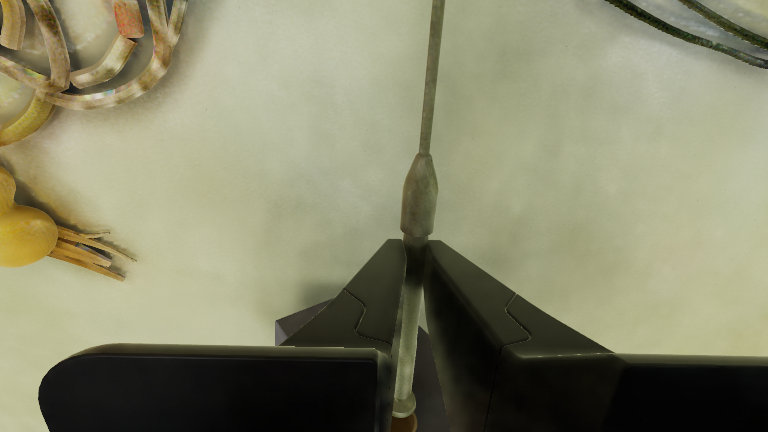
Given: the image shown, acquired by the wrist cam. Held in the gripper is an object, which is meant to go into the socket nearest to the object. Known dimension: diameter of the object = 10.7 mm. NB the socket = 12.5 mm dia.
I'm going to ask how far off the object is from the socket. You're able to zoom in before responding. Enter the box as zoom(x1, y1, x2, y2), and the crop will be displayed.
zoom(310, 262, 480, 432)
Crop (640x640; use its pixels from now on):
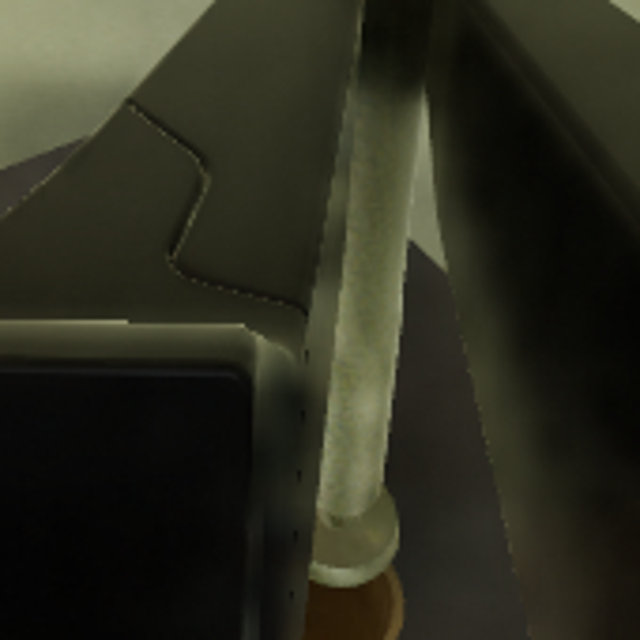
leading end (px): (336, 542)
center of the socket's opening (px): (321, 595)
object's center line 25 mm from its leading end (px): (355, 348)
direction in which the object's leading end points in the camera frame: [-0.04, 0.86, 0.51]
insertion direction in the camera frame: [-0.13, 0.86, 0.49]
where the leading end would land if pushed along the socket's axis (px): (334, 551)
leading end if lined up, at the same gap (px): (323, 586)
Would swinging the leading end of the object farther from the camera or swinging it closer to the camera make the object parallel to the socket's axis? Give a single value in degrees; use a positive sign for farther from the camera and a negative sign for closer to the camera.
-2.5
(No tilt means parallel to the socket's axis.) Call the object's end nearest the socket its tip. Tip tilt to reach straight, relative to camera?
2.5° toward the camera.
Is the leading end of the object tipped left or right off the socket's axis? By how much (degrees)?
4.5 deg right
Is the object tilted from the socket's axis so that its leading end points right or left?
right
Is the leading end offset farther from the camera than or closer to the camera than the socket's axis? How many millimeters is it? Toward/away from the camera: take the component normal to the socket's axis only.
4.5 mm farther
